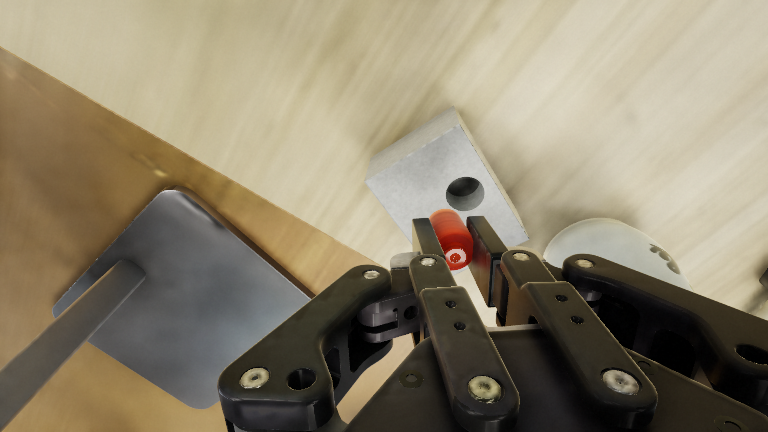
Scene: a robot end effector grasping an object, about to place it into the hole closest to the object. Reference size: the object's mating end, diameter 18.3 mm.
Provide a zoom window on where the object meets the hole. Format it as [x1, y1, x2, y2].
[360, 130, 520, 290]
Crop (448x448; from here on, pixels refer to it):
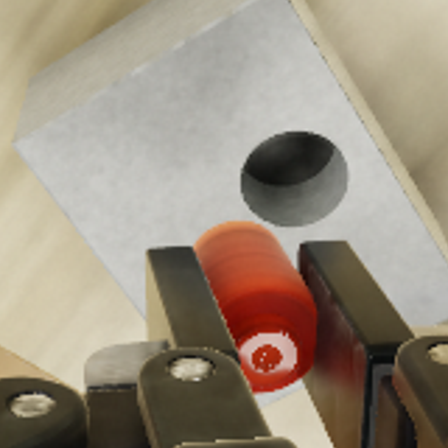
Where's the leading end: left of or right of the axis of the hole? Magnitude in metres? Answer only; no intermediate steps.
0.0121 m left
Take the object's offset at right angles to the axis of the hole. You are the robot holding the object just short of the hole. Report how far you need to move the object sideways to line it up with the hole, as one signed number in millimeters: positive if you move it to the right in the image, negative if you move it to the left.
+12.1 mm
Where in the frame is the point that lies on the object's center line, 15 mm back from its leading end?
[250, 310]
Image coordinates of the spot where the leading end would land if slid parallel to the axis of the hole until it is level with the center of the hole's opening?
[227, 195]
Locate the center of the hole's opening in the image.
[294, 180]
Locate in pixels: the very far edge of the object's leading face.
[242, 302]
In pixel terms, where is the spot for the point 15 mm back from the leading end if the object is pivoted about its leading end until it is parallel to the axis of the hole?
[240, 311]
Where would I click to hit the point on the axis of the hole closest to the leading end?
[309, 245]
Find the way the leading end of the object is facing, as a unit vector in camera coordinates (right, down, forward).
[-0.03, -0.47, 0.88]
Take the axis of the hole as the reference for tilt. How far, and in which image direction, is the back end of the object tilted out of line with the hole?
6° to the right
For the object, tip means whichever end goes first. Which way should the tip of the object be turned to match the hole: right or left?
Right
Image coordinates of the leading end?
[234, 261]
